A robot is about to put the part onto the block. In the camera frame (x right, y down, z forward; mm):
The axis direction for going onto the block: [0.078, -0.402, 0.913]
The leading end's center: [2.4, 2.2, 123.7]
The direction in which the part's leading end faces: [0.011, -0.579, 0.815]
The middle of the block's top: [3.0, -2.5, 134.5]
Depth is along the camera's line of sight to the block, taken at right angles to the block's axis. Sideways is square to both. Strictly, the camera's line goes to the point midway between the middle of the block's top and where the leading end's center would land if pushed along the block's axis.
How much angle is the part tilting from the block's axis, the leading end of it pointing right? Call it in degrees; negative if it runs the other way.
-5.2
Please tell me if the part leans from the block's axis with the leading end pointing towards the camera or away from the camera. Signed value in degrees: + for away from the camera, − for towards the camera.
-11.1
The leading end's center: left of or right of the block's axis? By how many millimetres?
0.3 mm right
